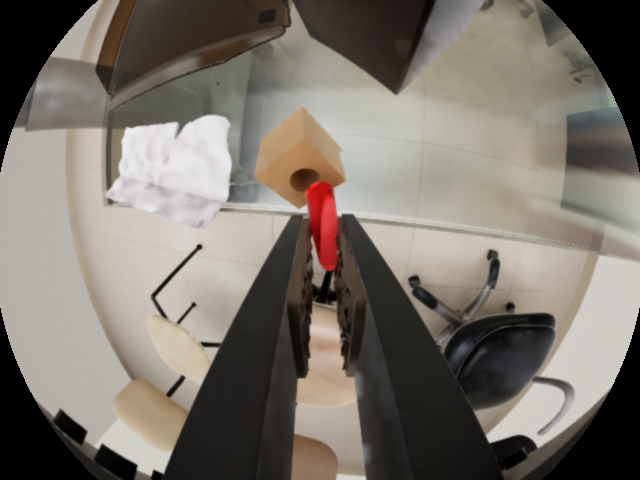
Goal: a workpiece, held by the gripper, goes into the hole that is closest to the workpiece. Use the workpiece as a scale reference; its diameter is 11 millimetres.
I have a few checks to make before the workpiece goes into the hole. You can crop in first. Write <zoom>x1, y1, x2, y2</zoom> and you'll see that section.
<zoom>230, 150, 390, 310</zoom>
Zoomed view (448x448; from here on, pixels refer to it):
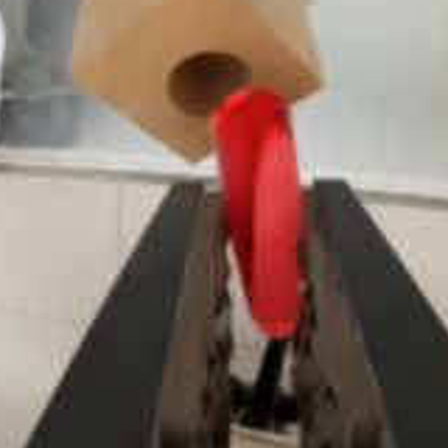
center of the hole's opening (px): (211, 86)
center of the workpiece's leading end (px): (251, 120)
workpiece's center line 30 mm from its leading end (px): (276, 313)
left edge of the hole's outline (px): (167, 90)
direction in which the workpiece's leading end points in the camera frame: [-0.09, -0.82, 0.57]
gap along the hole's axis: 5.3 mm
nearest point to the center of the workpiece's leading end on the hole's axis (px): (212, 112)
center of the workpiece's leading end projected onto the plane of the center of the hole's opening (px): (248, 94)

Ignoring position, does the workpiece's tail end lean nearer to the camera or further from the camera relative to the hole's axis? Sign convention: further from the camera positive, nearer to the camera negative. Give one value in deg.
-1

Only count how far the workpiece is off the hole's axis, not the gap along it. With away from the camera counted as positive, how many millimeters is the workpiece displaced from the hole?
2.1 mm
